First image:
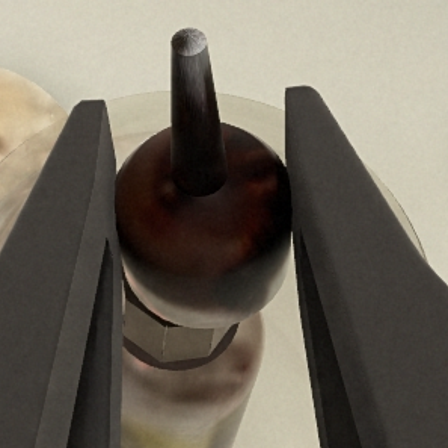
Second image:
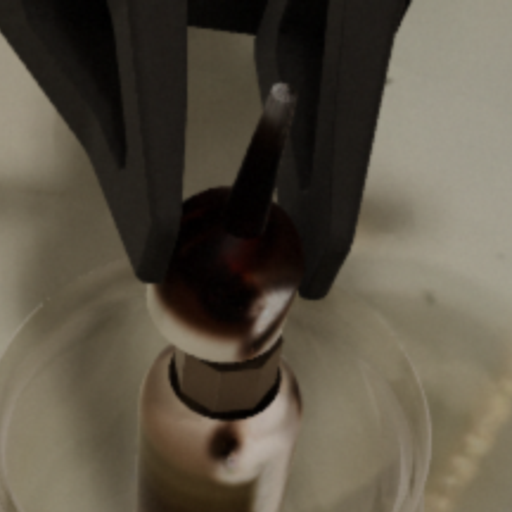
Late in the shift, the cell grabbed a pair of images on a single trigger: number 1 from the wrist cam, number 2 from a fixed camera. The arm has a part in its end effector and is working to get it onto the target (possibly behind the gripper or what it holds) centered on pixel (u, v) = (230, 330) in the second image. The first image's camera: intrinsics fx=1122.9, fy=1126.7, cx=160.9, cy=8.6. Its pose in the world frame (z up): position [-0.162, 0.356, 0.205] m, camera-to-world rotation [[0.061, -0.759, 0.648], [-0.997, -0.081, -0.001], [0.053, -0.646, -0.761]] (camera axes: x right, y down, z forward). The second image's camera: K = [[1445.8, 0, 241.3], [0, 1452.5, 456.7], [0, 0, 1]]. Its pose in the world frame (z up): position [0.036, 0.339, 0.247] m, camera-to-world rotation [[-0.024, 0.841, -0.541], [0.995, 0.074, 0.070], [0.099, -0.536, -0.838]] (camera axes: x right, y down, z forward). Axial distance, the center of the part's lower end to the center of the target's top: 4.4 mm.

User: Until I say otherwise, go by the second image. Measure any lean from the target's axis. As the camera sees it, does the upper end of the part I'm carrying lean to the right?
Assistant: Yes
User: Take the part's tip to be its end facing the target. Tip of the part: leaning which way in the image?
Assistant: Left
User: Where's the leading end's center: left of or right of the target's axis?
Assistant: left
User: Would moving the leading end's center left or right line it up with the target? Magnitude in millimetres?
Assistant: 3 mm right
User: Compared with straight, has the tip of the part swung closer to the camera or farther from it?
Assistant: closer
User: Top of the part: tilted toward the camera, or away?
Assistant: Away
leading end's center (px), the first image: (206, 253)
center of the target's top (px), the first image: (181, 269)
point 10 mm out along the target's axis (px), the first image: (186, 229)
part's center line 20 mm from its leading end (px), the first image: (199, 167)
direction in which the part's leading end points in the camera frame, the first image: [0.07, 0.63, 0.77]
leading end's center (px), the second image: (214, 310)
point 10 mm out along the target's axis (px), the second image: (237, 287)
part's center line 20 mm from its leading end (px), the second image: (244, 217)
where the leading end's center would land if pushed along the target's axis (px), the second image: (211, 329)
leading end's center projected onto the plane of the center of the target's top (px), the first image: (203, 270)
